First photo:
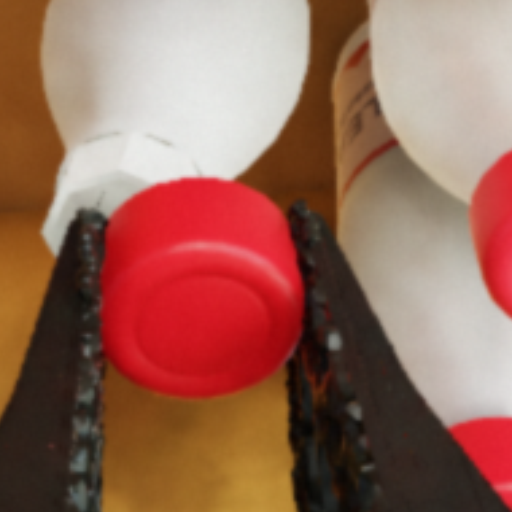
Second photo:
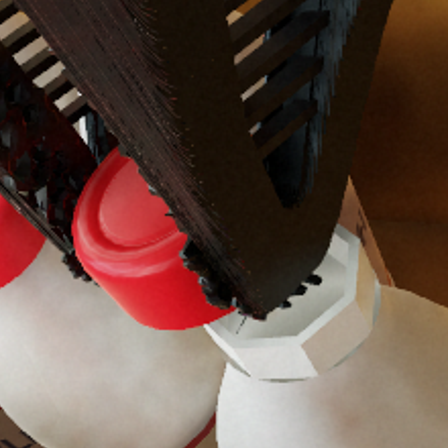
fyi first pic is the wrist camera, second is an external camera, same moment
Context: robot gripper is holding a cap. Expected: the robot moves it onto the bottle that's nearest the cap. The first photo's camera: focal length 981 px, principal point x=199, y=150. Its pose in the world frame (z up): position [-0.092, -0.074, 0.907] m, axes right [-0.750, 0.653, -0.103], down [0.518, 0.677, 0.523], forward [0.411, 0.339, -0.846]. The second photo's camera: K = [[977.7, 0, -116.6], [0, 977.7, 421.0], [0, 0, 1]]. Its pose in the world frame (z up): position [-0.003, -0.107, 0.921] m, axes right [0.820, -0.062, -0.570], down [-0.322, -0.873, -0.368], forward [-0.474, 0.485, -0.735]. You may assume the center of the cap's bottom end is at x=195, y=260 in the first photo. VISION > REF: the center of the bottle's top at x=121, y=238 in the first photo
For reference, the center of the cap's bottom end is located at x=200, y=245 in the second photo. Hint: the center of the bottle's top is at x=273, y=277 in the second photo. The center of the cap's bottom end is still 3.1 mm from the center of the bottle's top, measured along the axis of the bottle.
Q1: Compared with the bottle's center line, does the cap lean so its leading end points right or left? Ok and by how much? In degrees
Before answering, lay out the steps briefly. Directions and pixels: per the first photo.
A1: Leading end at x=195, y=260
10 mm back along its center line: x=199, y=307
If it were straight, that would be at x=187, y=306
The difference has a component of 12.4 px right
At about 7.35 px/mm, that's 12.4 / 7.35 = 1.7 mm
Its back end leans asin(1.7 / 10) = 10° that way, so its leading end points left
So: 10° left
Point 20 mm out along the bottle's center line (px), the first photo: x=95, y=329
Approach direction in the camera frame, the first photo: [0.10, -0.52, 0.85]
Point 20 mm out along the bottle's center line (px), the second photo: x=230, y=203
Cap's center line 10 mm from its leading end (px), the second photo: x=168, y=207
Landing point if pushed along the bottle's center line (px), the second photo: x=207, y=255
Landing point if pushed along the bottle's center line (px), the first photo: x=197, y=247
